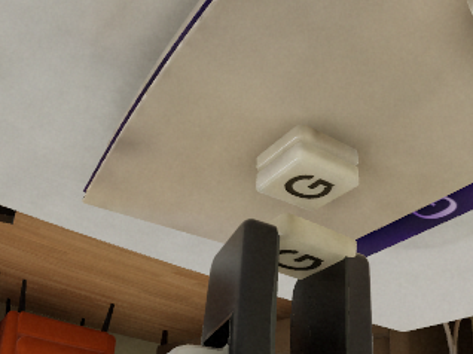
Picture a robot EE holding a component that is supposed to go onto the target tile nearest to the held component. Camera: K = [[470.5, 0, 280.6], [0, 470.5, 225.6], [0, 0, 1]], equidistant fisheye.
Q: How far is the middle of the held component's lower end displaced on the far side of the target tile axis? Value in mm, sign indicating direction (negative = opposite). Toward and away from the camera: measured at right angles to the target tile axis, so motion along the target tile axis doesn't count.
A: -6.6
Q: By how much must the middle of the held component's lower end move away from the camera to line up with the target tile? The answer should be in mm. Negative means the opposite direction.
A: +6.6
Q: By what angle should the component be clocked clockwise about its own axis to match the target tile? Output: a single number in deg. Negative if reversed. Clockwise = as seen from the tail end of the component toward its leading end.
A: +2.5
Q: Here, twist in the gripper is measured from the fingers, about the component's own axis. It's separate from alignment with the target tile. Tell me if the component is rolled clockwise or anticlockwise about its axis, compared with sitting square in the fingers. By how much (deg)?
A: clockwise, 6.3°
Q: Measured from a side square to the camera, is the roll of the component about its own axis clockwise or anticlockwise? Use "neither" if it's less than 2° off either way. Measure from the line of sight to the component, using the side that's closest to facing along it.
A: clockwise
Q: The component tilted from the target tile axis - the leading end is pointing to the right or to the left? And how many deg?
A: right, 4.9°
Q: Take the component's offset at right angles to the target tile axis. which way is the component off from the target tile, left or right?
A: left
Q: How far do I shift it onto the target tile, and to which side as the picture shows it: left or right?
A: 2.2 mm to the right
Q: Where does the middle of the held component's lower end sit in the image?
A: [297, 240]
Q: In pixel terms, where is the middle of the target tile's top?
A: [307, 188]
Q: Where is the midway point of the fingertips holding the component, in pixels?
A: [290, 256]
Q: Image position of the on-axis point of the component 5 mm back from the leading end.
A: [295, 261]
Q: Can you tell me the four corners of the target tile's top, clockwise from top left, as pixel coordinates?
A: [253, 191], [300, 157], [362, 185], [312, 213]
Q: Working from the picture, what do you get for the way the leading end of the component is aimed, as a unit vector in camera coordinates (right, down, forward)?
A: [0.11, -0.89, 0.43]
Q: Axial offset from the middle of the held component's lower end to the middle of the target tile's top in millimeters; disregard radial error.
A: 17.0 mm
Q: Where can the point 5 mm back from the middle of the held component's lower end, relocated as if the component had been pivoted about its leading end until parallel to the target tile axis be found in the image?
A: [297, 261]
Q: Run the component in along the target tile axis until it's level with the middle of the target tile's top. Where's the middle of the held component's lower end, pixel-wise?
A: [298, 174]
